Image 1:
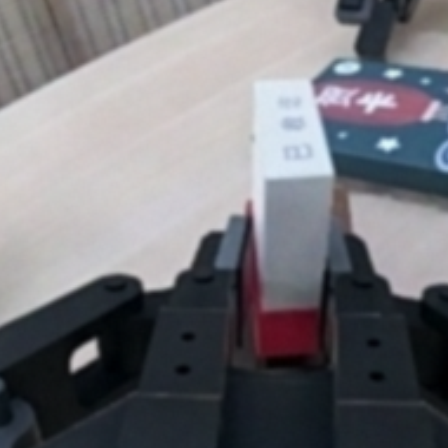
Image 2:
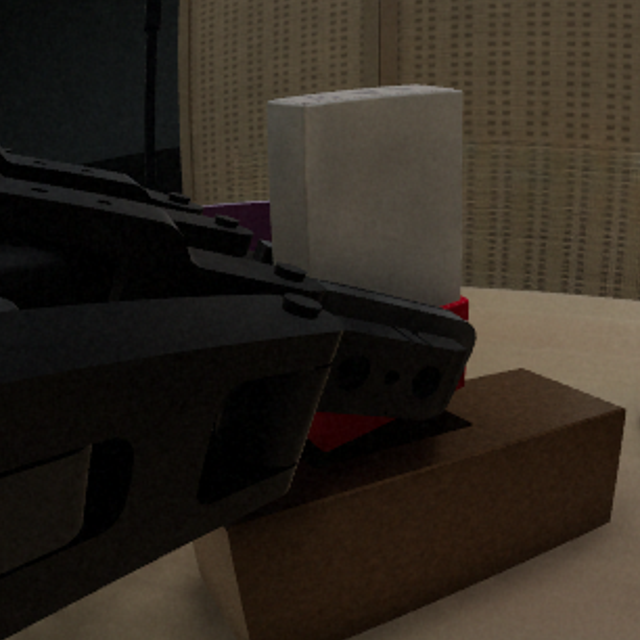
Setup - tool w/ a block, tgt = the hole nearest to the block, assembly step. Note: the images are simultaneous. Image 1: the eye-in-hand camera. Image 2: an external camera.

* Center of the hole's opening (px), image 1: (290, 314)
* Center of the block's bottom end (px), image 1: (282, 298)
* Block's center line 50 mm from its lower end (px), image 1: (288, 175)
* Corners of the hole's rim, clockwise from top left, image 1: (261, 270), (319, 264), (323, 364), (255, 370)
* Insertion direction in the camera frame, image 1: [0.20, 0.81, 0.55]
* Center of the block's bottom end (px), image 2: (375, 399)
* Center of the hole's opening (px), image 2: (377, 430)
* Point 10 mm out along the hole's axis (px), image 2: (376, 388)
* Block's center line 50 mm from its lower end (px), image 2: (368, 173)
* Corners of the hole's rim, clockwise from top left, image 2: (278, 436), (427, 400), (474, 425), (314, 469)
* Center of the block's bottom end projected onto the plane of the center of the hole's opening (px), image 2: (376, 428)
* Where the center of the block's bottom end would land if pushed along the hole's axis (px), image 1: (286, 313)

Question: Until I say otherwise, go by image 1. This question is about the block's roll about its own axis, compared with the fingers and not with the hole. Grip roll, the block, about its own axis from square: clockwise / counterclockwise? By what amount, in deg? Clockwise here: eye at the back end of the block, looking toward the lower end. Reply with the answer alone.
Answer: Counterclockwise, 7°

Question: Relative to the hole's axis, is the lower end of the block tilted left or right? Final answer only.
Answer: Left

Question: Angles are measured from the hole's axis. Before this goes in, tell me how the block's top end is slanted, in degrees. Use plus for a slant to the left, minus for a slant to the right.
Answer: -10°

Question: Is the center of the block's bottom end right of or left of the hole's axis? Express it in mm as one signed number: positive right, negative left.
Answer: -0.9

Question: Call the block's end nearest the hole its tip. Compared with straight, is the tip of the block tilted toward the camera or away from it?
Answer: The tip is tilted 10° away from the camera.

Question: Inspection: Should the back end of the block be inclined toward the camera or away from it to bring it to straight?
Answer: The back end should be inclined 10° away from the camera.

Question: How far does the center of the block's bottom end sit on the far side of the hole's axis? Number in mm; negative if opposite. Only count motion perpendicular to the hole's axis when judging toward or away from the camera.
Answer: +0.6

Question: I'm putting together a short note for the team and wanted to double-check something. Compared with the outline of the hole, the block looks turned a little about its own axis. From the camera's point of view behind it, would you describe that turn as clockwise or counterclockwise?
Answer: Counterclockwise
